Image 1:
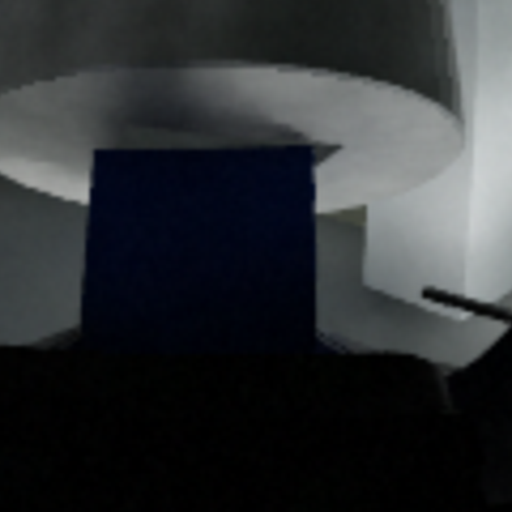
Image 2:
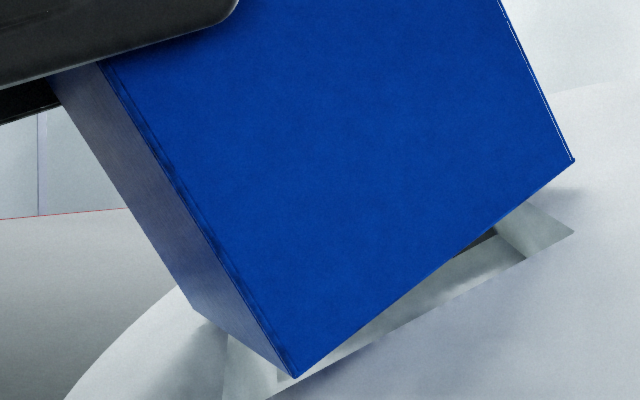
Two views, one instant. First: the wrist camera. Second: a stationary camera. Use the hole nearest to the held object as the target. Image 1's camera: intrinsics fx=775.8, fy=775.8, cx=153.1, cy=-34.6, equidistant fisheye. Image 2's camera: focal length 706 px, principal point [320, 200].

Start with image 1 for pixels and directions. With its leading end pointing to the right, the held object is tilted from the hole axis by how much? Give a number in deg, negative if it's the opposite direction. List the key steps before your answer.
Leading end at [214, 177]
30 mm back along its center line: [210, 311]
If it were straight, that would be at [209, 311]
The difference has a component of 1.5 px to the right
At about 4.75 px/mm, that's 1.5 / 4.75 = 0.3 mm
Its tail end leans asin(0.3 / 30) = 1° that way, so its leading end points to the left
=> -1

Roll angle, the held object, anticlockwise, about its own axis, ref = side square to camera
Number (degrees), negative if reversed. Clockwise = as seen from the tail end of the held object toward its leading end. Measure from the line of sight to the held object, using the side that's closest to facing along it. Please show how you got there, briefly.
Across its leading end, its midline runs from [117, 178] to [314, 174]
Square to the camera, that would run from [115, 175] to [313, 178]
So it's rolled about 7° anticlockwise
=> 7

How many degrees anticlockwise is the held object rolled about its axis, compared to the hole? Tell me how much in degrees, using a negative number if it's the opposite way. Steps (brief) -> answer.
Across its leading end, its midline runs from [117, 178] to [314, 174]
Matched to the hole, that would run from [115, 168] to [307, 184]
So it's rolled about 22° anticlockwise
=> 22

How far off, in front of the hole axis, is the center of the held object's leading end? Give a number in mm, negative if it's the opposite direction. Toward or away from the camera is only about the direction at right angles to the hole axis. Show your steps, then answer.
Image 1: leading end at [214, 177], hole at [211, 165]
Image 2: leading end at [360, 245], hole at [365, 264]
Let g be the gap along the axis, d the offset away from image 1's camera, and s the offset to the right in image 1
s ≈ 0.7 mm
In image 1 it looks 2.8 mm out along the axis: 0.96 g + 0.28 d = 2.8
In image 2 it looks 0.7 mm across the axis (right is positive): 0.97 d - 0.23 s = 0.7
Solving: g = 2.7 mm, d = 0.9 mm
=> -0.9

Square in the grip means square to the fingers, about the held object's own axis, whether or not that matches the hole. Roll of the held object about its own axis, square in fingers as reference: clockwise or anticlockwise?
anticlockwise
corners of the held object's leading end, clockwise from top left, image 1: [91, 148], [314, 143], [314, 199], [137, 202]
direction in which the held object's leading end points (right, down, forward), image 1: [0.05, -0.85, 0.52]
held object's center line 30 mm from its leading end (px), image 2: [255, 56]
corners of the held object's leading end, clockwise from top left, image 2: [192, 310], [398, 167], [578, 160], [295, 381]
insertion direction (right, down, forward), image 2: [0.47, 0.85, 0.24]
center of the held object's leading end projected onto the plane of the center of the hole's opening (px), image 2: [369, 260]
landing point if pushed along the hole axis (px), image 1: [214, 166]

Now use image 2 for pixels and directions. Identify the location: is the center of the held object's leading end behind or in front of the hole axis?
behind

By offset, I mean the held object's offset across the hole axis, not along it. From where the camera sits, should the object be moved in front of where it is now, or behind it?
in front
